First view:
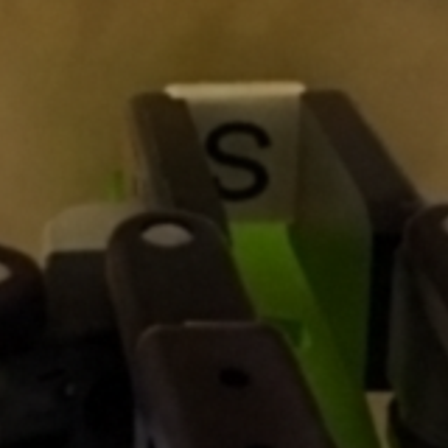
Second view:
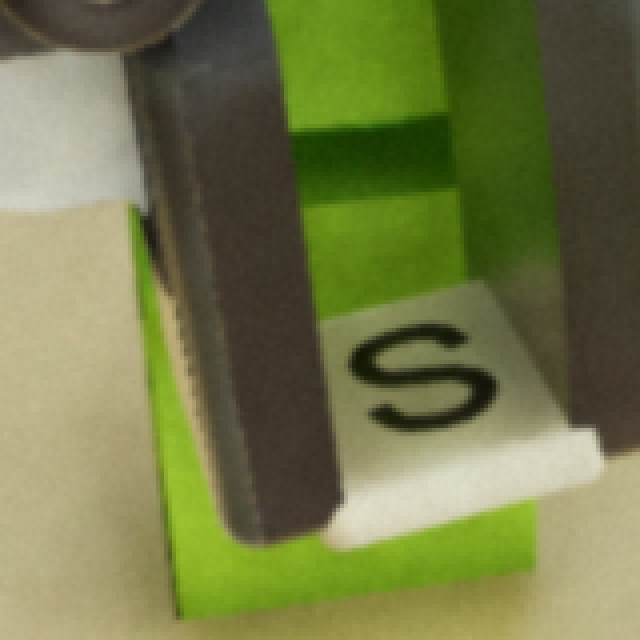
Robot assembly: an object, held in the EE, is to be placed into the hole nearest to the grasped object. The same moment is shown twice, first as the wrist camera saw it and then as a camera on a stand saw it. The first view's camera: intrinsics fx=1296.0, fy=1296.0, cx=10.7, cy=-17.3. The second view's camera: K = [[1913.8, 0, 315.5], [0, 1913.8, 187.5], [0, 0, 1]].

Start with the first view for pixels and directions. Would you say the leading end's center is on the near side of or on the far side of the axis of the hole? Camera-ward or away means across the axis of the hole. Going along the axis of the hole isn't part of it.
far side
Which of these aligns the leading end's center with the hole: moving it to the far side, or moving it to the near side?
near side
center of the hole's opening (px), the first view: (230, 326)
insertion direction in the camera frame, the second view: [-0.15, -0.49, 0.86]
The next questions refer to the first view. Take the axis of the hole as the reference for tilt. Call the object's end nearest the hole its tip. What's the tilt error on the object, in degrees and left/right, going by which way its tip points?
5° right
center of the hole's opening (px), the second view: (339, 164)
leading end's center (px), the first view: (231, 218)
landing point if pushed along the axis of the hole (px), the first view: (219, 299)
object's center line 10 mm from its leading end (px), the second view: (426, 409)
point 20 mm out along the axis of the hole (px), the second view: (390, 311)
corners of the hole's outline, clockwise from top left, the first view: (151, 304), (305, 321), (312, 349), (152, 332)
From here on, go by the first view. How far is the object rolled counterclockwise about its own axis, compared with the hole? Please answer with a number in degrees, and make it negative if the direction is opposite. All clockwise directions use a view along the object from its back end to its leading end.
6
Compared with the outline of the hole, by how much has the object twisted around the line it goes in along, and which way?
Anticlockwise, 6°.
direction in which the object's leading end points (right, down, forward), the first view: [0.01, 0.95, 0.31]
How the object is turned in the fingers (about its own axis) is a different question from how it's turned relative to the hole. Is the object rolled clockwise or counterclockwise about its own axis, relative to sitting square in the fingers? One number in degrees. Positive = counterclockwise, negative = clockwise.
1
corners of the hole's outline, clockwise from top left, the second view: (198, 142), (475, 109), (476, 186), (205, 219)
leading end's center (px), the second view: (386, 326)
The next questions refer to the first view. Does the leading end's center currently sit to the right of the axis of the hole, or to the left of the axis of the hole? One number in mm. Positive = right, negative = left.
-2.0
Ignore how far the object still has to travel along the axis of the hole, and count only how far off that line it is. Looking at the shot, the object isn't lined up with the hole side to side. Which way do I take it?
Right
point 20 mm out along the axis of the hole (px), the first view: (250, 191)
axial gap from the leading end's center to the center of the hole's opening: 12.5 mm
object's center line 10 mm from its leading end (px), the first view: (234, 150)
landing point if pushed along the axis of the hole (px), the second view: (356, 235)
